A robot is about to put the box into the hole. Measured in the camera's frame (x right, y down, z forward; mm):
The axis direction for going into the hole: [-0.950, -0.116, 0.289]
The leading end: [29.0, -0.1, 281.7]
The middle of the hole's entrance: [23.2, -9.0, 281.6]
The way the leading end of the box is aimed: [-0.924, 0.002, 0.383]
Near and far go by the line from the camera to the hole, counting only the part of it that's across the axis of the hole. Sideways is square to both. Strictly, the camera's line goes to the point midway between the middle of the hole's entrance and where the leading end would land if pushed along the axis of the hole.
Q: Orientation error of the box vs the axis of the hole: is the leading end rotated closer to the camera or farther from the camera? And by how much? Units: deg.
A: 6 degrees farther

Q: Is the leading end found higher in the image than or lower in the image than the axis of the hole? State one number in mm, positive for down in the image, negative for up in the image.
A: 8

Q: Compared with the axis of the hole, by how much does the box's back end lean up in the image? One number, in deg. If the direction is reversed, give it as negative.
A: 7
